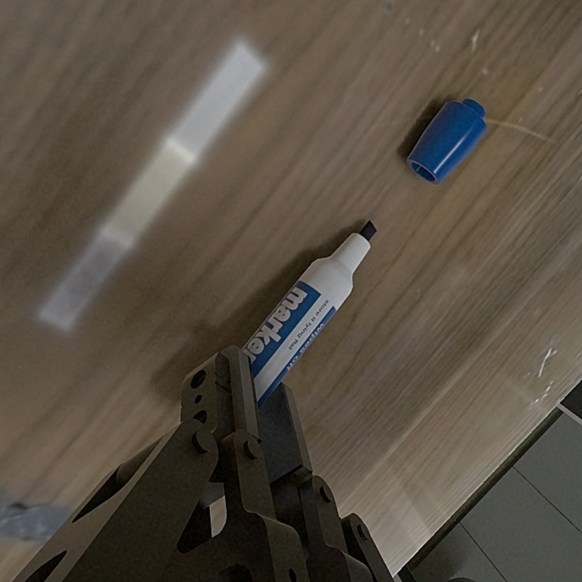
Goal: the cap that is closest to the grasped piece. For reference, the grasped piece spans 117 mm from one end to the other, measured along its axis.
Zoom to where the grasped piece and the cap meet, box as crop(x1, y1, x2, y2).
crop(250, 130, 440, 320)
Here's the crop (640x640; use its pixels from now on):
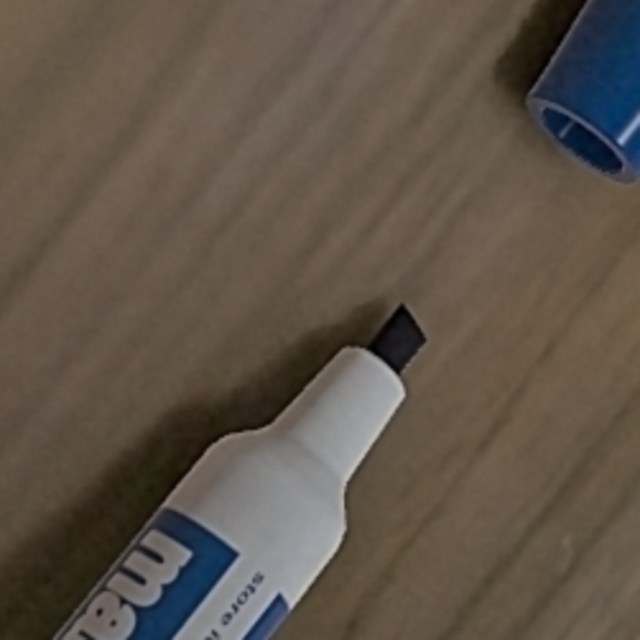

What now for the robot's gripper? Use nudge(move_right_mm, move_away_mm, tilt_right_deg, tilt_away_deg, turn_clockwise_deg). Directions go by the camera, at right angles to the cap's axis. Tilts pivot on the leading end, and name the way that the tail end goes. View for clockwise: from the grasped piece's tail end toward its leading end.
nudge(3.0, -3.2, 0, 17, 0)
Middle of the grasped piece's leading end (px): (413, 309)
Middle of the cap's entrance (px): (581, 141)
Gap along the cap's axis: 25 mm
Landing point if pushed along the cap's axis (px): (554, 130)
